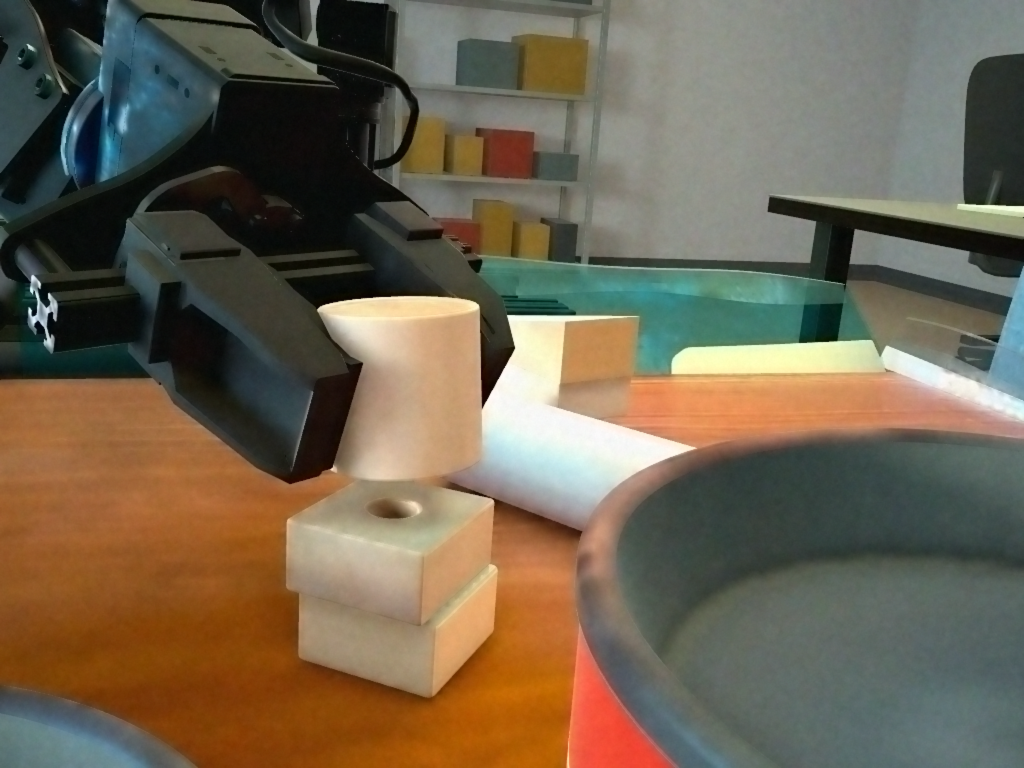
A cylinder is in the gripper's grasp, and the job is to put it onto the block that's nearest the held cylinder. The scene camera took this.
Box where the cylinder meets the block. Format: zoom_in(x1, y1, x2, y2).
zoom_in(220, 280, 590, 650)
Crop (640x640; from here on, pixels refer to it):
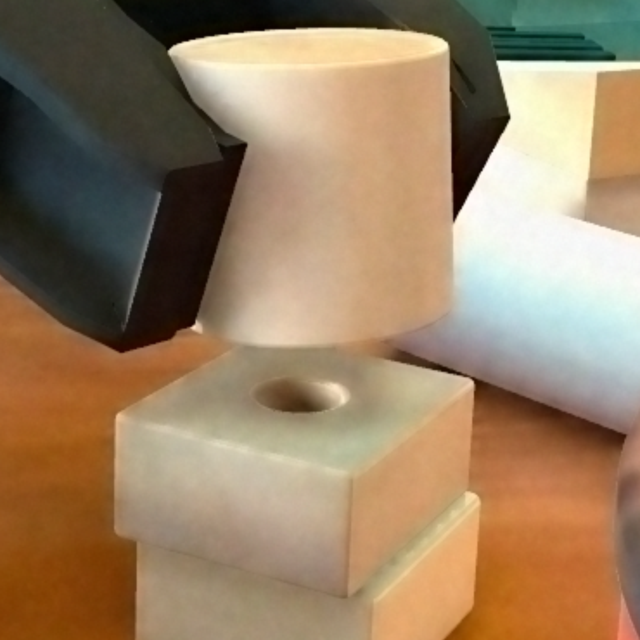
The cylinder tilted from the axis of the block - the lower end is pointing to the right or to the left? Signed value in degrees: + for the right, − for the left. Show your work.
Lower end at [318, 309]
20 mm back along its center line: [311, 131]
If it were straight, that would be at [326, 133]
The difference has a component of 14.3 px to the left
At about 9.34 px/mm, that's 14.3 / 9.34 = 1.5 mm
Its top leans asin(1.5 / 20) = 4° that way, so its lower end points to the right
=> 4
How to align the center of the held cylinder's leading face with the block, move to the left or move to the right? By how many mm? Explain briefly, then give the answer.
Lower end at [318, 309], block at [302, 394]
Gap along the axis ≈ 10.8 mm
Pushed straight on, it lands at [315, 400]
Its miss has a component of 12.3 px to the right
Scale that way ≈ 8.95 px/mm
Offset = 12.3 / 8.95 = 1.4 mm
=> left, 1.4 mm
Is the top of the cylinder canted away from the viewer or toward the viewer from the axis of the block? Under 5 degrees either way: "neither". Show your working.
Lower end at [318, 309]
20 mm back along its center line: [311, 131]
If it were straight, that would be at [326, 133]
The difference has a component of 2.5 px away from the viewer
At about 2.17 px/mm, that's 2.5 / 2.17 = 1.2 mm
Its top leans asin(1.2 / 20) = 3° that way, so its lower end points toward the viewer
=> neither
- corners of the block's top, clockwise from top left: [109, 413], [260, 329], [479, 377], [355, 475]
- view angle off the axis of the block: 68 degrees
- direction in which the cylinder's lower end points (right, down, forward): [0.01, 0.98, 0.21]
